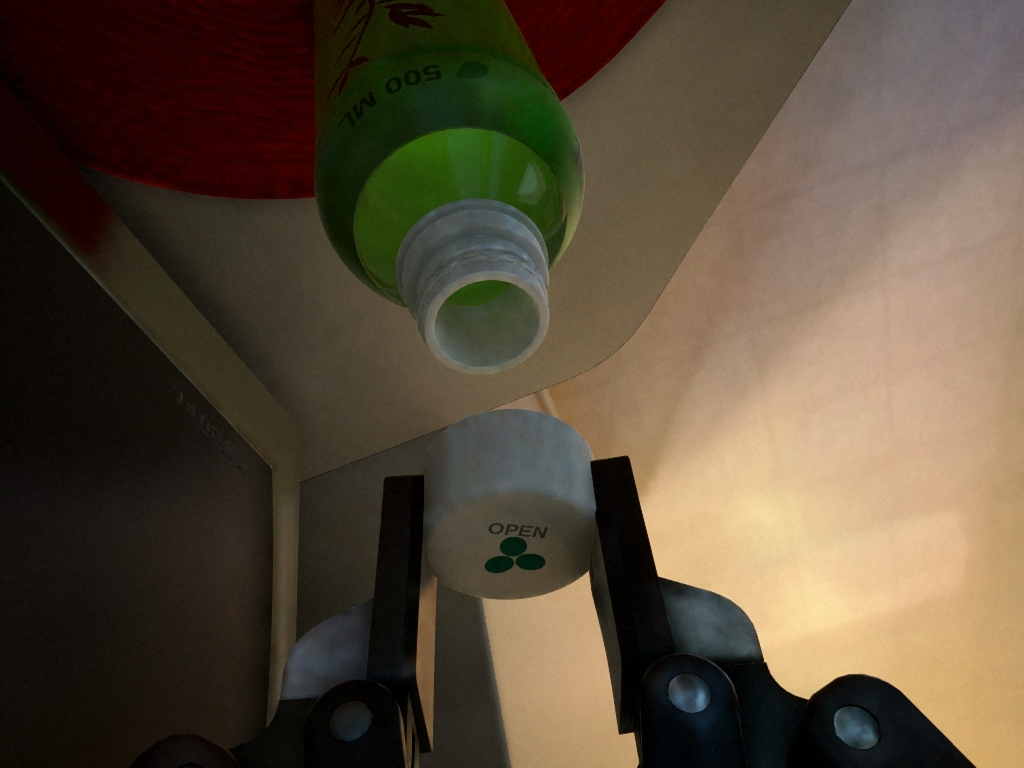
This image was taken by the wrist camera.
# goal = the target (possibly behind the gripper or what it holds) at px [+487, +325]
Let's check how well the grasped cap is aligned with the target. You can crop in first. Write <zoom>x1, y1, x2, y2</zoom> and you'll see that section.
<zoom>320, 240, 720, 640</zoom>
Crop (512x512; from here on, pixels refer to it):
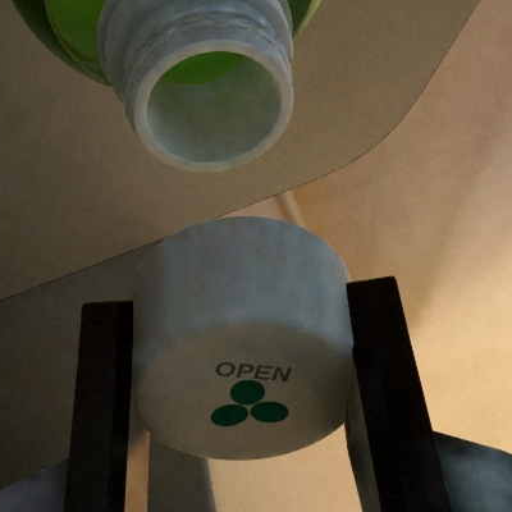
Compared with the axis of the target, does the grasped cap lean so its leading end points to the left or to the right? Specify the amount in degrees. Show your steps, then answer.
Leading end at (239, 291)
10 mm back along its center line: (243, 349)
If it were straight, that would be at (252, 347)
The difference has a component of 9.2 px to the left
At about 7.82 px/mm, that's 9.2 / 7.82 = 1.2 mm
Its rear end leans asin(1.2 / 10) = 7° that way, so its leading end points to the right
=> 7° right
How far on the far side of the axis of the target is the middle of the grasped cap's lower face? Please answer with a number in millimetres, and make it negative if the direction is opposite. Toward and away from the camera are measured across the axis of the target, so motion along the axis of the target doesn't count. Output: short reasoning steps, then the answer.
Leading end at (239, 291), target at (213, 109)
Gap along the axis ≈ 31.2 mm
Pushed straight on, it lands at (206, 150)
Its miss has a component of 37.8 px further from the camera
Scale that way ≈ 5.13 px/mm
Offset = 37.8 / 5.13 = 7.4 mm
=> +7.4
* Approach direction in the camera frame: [-0.17, -0.63, 0.75]
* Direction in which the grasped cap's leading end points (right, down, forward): [-0.06, -0.67, 0.74]
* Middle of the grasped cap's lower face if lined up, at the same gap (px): (249, 249)
